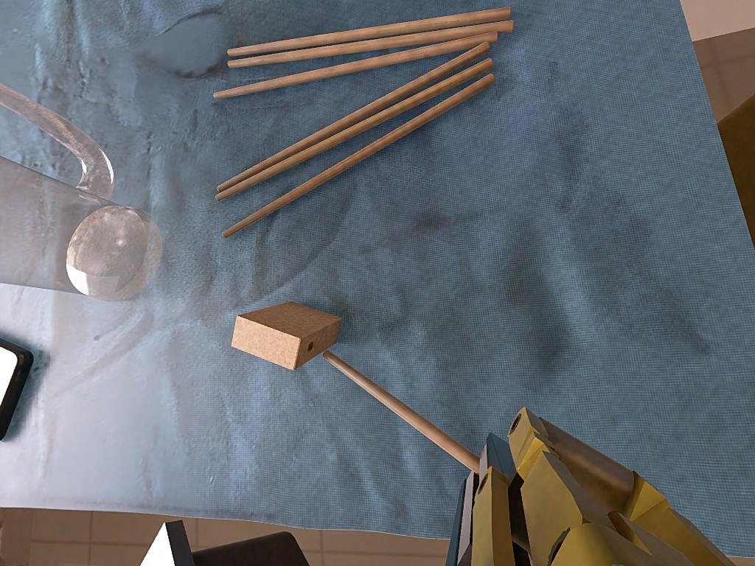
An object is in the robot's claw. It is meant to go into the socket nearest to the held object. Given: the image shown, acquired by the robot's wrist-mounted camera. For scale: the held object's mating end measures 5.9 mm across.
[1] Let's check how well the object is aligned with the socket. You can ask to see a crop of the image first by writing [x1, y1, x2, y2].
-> [290, 310, 390, 410]
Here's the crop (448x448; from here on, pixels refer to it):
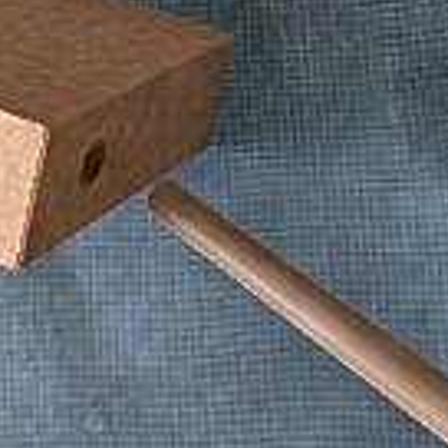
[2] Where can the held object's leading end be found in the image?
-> (158, 192)
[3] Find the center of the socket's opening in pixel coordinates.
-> (93, 163)
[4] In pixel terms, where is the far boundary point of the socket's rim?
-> (102, 166)
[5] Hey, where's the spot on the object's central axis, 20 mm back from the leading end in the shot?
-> (267, 274)
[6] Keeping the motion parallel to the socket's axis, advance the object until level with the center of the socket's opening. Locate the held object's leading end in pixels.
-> (113, 176)
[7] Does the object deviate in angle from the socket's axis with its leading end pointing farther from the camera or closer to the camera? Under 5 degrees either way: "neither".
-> farther
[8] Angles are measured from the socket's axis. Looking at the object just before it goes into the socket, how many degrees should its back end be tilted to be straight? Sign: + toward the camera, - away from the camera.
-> -11°
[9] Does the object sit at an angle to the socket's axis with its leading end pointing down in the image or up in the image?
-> up
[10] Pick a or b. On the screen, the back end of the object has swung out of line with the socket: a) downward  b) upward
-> a
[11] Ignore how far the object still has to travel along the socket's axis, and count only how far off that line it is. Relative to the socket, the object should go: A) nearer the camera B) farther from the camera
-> A
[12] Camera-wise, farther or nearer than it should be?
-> Farther
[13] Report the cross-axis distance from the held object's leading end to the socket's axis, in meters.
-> 0.0087
